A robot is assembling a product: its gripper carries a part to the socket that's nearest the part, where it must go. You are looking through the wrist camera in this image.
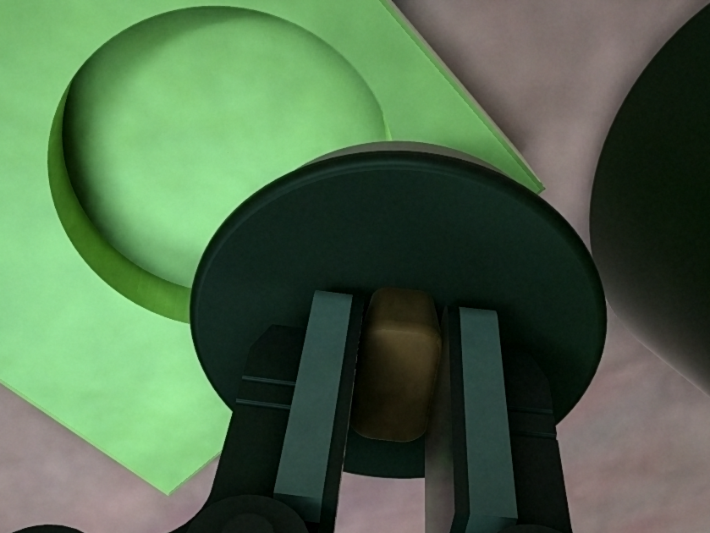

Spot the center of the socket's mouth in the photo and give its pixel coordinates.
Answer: (226, 182)
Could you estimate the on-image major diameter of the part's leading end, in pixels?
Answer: 329 px
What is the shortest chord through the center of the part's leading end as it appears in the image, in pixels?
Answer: 264 px
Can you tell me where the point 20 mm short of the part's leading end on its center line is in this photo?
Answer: (395, 371)
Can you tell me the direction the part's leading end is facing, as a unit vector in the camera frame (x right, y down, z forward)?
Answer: [0.04, -0.63, 0.77]
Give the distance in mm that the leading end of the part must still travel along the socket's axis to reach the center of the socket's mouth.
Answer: 33 mm
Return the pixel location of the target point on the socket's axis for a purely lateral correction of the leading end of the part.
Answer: (221, 266)
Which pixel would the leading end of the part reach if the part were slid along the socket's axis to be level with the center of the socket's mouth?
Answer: (375, 201)
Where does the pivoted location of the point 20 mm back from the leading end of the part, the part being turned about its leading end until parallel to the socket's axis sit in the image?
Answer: (419, 355)
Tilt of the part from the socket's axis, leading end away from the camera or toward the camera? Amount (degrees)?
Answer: toward, 7°
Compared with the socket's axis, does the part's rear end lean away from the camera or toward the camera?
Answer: away
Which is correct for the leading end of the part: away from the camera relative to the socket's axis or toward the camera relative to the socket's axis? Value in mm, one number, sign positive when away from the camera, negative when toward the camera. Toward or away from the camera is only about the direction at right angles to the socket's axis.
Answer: 7
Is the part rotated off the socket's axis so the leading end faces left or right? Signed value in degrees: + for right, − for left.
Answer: 10
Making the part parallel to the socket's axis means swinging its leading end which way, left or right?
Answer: left
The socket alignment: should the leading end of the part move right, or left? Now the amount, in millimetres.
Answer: left, 27 mm
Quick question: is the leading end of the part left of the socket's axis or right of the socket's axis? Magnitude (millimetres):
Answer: right, 27 mm
